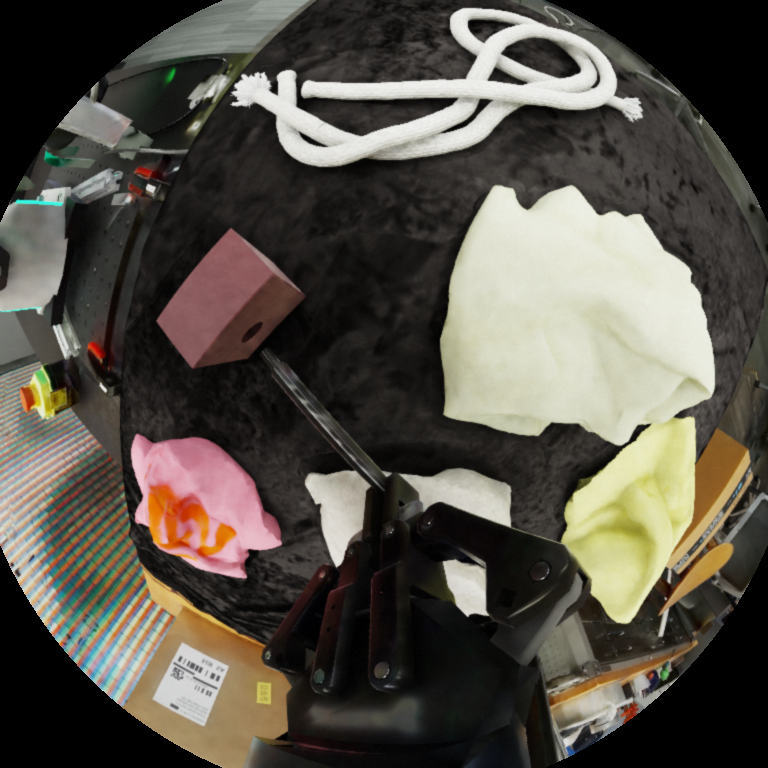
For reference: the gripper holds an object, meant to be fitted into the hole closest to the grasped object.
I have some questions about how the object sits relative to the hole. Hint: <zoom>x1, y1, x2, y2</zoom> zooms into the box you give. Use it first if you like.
<zoom>190, 290, 300, 400</zoom>
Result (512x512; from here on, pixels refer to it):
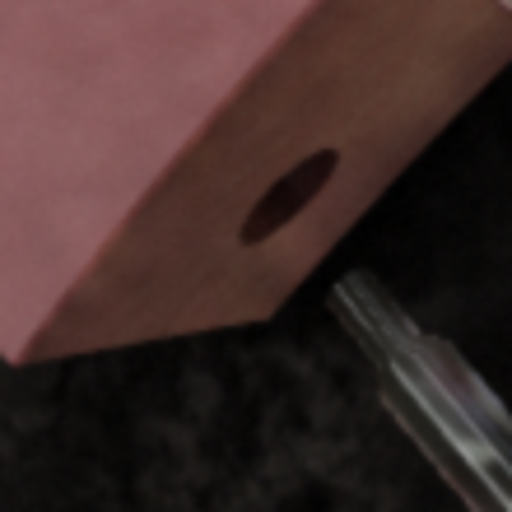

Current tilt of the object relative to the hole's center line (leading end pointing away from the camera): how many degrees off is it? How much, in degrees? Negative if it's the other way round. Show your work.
If it were straight, the object would be seen about 78° from end-on
It's seen about 71° from end-on
Its back end leans 78 - 71 = 7° toward the camera, so its leading end points away from the camera
Final answer: 7

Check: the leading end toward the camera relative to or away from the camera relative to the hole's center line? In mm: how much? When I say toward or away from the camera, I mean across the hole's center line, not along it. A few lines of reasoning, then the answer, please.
Leading end at (347, 285), hole at (289, 197)
Gap along the axis ≈ 13.1 mm
Pushed straight in, it lands at (274, 205)
Its miss has a component of 4.2 px toward the camera
Scale that way ≈ 2.45 px/mm
Offset = 4.2 / 2.45 = 1.7 mm
Final answer: 1.7 mm toward

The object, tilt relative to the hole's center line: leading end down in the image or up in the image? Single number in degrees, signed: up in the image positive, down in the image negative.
4

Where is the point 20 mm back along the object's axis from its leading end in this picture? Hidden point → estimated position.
(454, 417)

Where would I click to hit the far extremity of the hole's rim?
(301, 210)

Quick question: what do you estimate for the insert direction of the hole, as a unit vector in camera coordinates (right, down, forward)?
[-0.69, -0.71, -0.15]

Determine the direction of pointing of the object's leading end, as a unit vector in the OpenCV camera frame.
[-0.66, -0.75, -0.03]
